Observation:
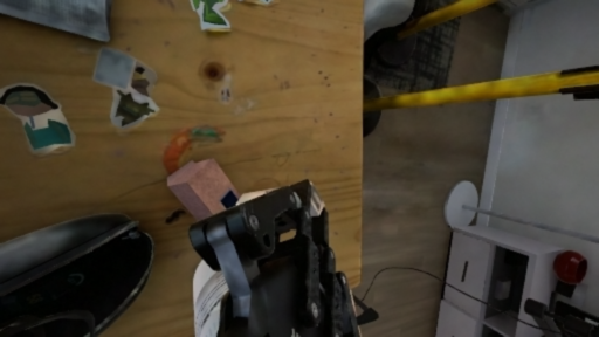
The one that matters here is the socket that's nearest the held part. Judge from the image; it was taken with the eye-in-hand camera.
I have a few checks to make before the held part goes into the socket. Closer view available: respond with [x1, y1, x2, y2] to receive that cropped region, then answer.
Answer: [190, 140, 320, 270]
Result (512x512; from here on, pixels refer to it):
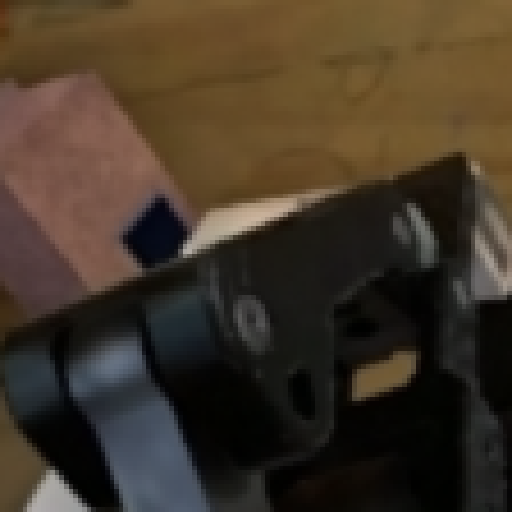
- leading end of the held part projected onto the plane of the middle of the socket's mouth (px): (184, 272)
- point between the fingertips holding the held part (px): (456, 236)
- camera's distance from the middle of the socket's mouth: 26.0 cm
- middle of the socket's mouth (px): (172, 257)
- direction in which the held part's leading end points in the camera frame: [-0.82, 0.18, 0.55]
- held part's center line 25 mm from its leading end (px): (303, 257)
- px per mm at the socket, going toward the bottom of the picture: 4.2
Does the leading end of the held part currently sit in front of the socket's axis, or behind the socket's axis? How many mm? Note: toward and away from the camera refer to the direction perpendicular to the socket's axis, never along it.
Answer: 3 mm behind
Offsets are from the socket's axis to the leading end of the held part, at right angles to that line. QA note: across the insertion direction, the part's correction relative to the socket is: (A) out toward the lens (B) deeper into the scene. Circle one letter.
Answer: A
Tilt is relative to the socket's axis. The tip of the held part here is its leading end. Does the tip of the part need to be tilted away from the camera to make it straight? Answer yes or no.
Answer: yes
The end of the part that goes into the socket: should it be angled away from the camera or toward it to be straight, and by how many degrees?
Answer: Away from the camera, 2.4°
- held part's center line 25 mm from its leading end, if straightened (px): (300, 260)
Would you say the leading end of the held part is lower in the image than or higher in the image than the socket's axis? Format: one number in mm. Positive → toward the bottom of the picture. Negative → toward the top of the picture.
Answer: 4
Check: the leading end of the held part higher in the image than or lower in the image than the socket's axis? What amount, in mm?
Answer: 4 mm lower
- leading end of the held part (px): (223, 268)
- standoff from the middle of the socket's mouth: 14 mm
